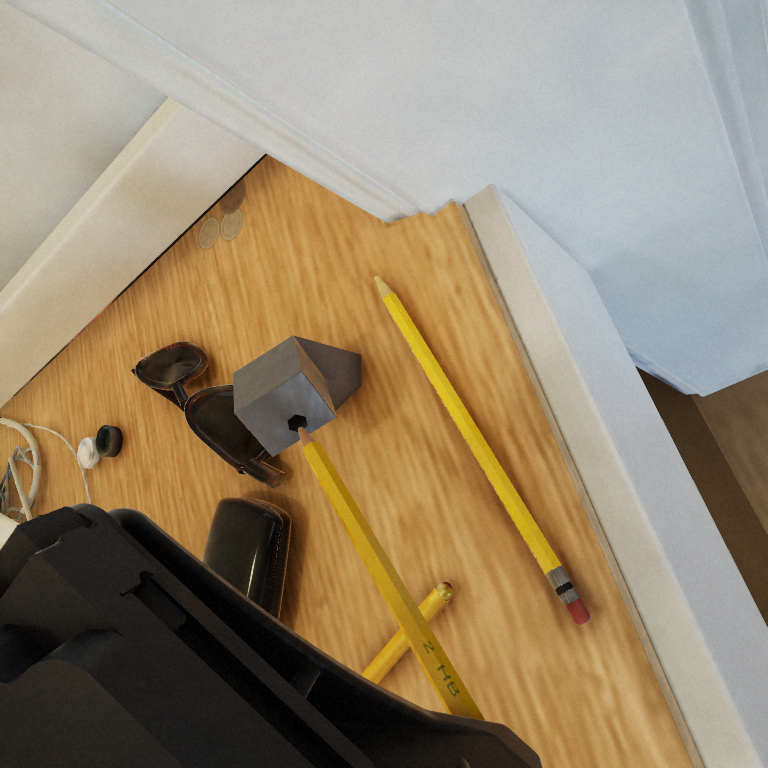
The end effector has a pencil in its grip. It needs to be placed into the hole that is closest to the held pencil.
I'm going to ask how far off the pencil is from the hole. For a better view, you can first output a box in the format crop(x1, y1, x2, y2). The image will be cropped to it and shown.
crop(240, 380, 340, 480)
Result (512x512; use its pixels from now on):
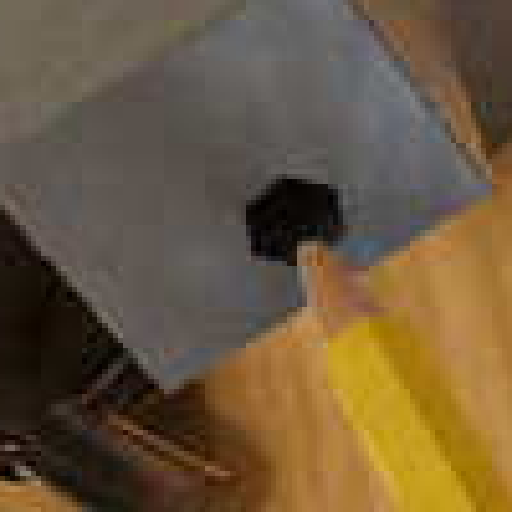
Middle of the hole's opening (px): (294, 222)
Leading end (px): (301, 236)
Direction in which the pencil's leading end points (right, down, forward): [-0.44, -0.54, 0.71]
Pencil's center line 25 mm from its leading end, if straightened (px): (339, 418)
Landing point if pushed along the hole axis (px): (298, 221)
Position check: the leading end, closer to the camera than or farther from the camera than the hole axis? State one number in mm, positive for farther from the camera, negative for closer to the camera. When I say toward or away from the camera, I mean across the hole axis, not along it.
0.0
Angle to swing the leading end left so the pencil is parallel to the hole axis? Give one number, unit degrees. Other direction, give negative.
-12
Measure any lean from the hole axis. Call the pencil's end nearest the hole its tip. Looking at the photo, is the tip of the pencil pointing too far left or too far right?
It's pointing too far left.
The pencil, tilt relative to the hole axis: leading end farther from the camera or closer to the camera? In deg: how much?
Closer, 10°
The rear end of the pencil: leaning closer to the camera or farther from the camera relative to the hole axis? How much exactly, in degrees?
Farther, 10°
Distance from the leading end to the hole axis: 0.3 mm
